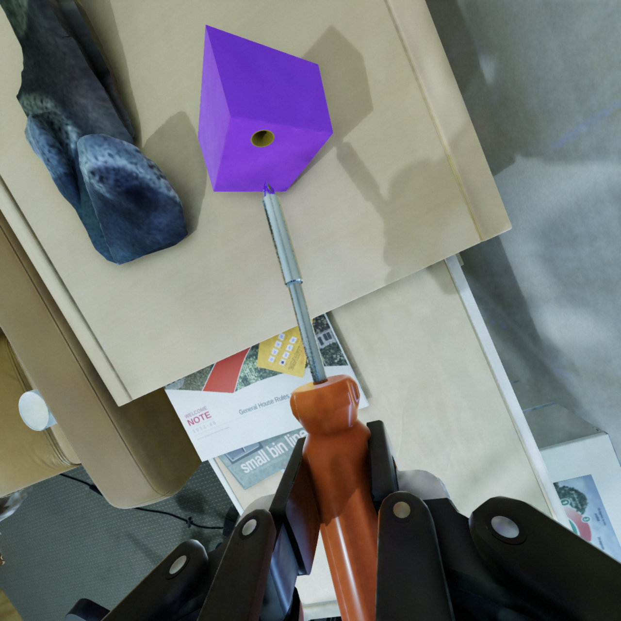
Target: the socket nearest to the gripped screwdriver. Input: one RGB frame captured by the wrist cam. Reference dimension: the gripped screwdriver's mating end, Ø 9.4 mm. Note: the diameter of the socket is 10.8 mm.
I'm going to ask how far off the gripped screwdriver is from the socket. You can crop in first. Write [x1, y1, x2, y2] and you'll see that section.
[170, 90, 330, 250]
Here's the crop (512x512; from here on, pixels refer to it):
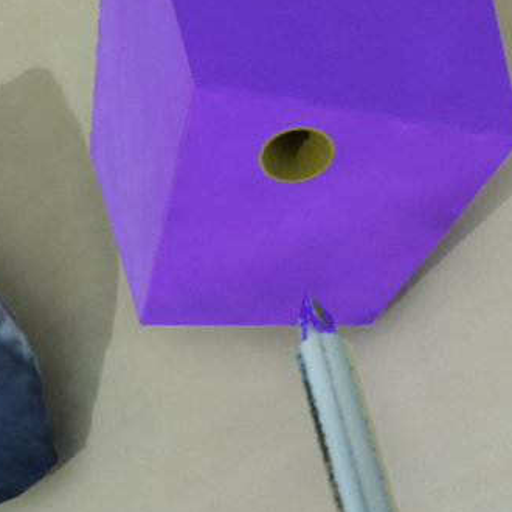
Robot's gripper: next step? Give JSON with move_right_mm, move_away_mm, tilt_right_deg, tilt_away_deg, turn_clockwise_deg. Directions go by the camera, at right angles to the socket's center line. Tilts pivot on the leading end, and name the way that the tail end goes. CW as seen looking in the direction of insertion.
{"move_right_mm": 4.0, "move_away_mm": -3.5, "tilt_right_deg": -1, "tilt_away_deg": 18, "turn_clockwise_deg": 0}
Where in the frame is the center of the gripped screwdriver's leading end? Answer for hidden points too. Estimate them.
(307, 295)
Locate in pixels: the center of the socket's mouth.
(296, 156)
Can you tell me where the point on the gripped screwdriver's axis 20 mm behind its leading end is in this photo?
(336, 401)
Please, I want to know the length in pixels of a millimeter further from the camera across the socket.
4.5
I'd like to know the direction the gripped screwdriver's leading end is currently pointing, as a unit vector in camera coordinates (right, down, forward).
[-0.27, -0.94, 0.19]
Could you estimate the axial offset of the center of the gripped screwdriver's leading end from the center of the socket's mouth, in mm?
18.3
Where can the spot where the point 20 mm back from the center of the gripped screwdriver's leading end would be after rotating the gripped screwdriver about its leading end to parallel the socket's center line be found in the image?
(339, 420)
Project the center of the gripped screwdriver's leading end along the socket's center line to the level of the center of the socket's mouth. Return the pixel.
(275, 176)
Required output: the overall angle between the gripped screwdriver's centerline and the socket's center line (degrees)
18
